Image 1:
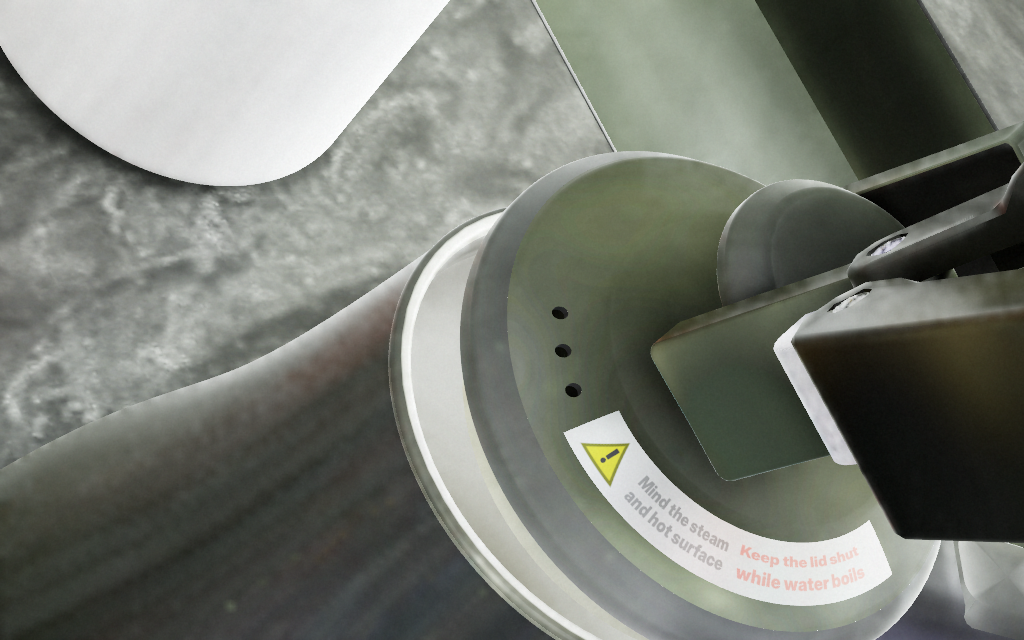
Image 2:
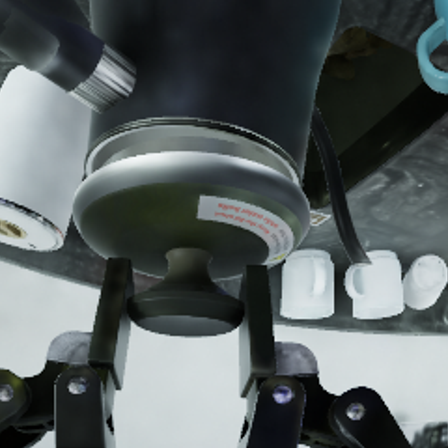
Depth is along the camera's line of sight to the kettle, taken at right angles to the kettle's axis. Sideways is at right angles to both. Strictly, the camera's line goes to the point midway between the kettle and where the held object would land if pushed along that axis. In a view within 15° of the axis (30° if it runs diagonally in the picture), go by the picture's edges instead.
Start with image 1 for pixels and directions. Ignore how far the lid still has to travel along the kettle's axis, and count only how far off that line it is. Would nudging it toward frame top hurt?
No
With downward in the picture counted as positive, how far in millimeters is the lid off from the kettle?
+3.6 mm
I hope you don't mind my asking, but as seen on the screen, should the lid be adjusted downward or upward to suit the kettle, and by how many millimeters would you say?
Upward, 3.6 mm
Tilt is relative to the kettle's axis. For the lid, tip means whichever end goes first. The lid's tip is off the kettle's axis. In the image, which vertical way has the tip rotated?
Up
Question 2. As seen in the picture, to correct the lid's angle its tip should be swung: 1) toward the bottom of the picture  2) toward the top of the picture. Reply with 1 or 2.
1
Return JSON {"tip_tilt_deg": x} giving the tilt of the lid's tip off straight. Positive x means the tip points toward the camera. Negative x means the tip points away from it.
{"tip_tilt_deg": -4.1}
